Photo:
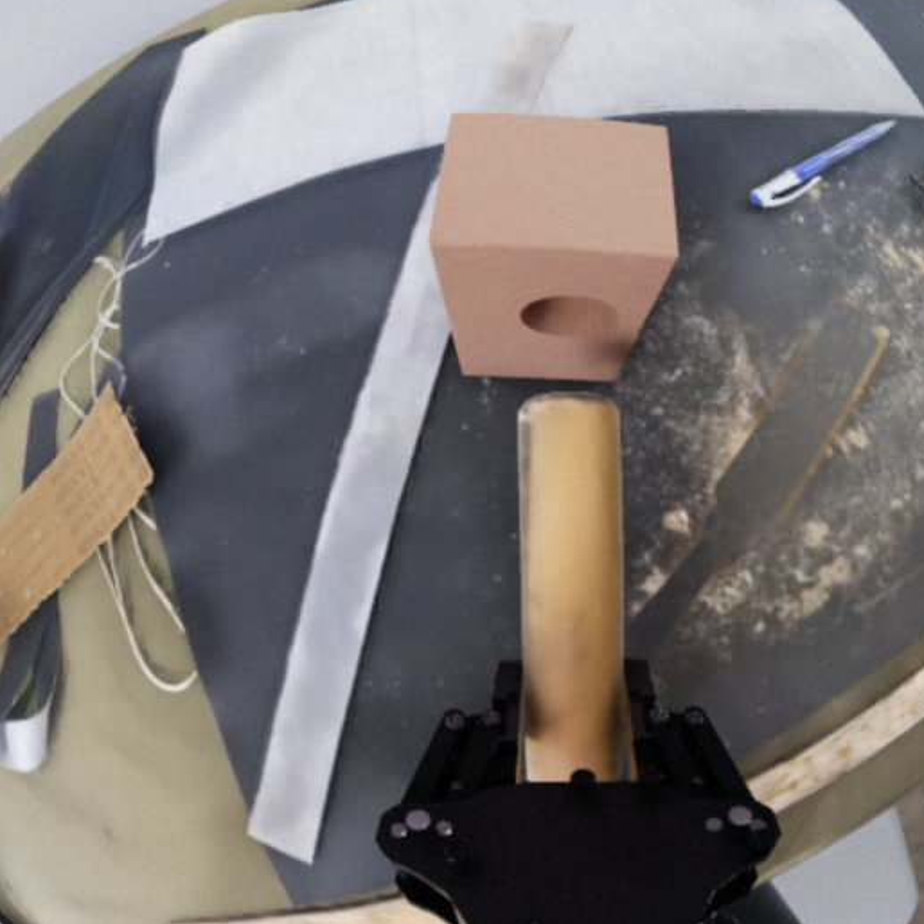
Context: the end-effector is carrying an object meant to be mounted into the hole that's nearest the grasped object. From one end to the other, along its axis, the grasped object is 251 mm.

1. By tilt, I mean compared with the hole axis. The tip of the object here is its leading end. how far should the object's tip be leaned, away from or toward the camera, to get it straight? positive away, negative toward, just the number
+4°
